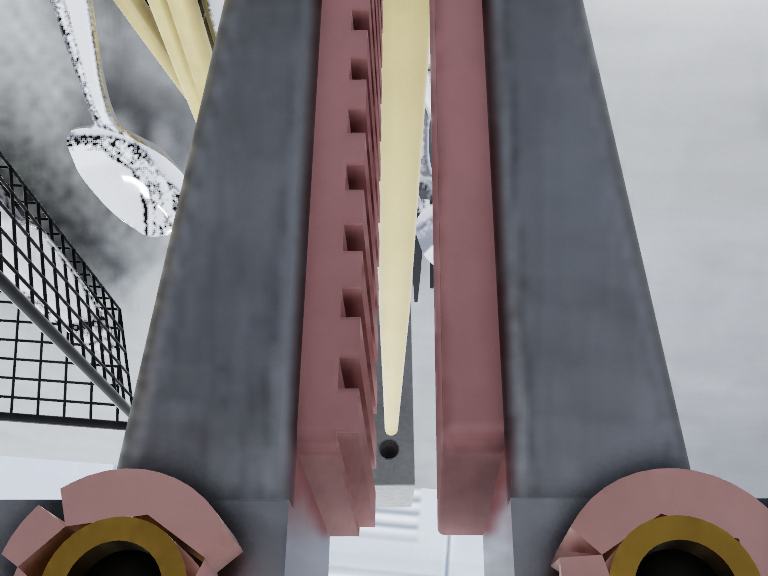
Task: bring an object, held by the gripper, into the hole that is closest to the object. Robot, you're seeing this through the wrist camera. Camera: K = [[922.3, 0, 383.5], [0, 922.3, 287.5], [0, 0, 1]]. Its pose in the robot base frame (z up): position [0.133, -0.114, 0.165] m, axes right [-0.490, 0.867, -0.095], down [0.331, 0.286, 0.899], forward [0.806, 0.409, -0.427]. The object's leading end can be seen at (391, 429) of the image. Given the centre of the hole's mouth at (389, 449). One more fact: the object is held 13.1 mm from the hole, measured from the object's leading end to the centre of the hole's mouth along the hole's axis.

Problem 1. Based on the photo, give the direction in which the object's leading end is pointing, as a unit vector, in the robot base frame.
[0.87, 0.49, -0.07]
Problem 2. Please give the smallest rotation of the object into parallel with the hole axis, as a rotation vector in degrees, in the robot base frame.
[2, -3, 0]
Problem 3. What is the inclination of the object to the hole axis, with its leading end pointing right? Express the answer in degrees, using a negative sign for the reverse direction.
0.5
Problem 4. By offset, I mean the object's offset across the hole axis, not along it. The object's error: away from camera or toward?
Away from the camera.
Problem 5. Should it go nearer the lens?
Yes
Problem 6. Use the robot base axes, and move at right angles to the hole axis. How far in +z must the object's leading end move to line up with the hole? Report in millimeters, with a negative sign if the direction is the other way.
2.4
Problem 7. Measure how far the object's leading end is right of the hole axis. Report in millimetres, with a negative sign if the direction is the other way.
0.4
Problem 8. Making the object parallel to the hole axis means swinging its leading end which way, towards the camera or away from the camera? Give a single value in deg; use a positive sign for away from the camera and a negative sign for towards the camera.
-3.7
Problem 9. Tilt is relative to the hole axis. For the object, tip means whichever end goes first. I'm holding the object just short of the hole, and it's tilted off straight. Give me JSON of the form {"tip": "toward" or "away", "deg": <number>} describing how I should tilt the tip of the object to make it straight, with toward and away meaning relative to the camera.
{"tip": "toward", "deg": 3.7}
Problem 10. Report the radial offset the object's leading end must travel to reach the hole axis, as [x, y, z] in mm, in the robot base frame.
[0.1, -0.2, 2.4]
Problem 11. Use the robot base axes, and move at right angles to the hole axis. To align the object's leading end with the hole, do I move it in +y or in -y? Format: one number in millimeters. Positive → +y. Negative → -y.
-0.2
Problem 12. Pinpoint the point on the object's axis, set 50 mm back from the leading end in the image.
(392, 385)
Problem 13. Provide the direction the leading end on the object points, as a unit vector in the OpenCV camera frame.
[0.00, 0.37, 0.93]
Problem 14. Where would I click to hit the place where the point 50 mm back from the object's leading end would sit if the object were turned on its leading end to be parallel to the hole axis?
(394, 373)
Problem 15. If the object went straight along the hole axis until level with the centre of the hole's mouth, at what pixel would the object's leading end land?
(390, 441)
